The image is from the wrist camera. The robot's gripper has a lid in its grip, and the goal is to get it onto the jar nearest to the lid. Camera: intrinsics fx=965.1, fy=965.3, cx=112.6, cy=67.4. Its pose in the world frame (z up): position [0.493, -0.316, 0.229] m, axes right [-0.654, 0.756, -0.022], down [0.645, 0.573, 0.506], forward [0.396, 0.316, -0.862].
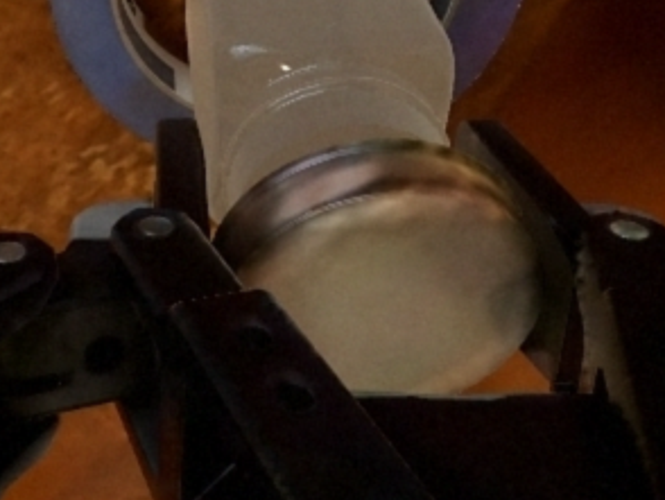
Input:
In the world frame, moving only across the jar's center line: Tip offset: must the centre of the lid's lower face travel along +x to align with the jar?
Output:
yes
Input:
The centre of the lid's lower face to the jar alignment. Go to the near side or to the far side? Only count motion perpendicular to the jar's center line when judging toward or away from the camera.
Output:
far side
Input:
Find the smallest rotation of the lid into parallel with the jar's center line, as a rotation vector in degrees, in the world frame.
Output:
[4, -1, 0]
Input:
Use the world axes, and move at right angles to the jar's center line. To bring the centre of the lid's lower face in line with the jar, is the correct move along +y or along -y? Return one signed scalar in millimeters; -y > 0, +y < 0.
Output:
-4.5
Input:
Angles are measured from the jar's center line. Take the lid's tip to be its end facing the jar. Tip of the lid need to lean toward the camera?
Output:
No
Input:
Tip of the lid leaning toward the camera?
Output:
Yes
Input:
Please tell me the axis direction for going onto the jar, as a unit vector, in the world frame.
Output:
[0.00, 0.00, -1.00]
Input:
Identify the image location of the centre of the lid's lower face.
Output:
(362, 259)
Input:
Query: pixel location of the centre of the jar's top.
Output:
(347, 219)
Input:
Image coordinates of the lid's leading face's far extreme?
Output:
(391, 358)
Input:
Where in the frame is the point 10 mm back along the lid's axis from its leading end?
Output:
(379, 312)
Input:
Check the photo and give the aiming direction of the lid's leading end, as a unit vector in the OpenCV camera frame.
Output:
[-0.01, -0.56, 0.83]
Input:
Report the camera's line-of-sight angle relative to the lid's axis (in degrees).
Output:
47.0
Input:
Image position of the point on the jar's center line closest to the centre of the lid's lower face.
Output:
(367, 287)
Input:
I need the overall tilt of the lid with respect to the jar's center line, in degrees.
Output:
3.9
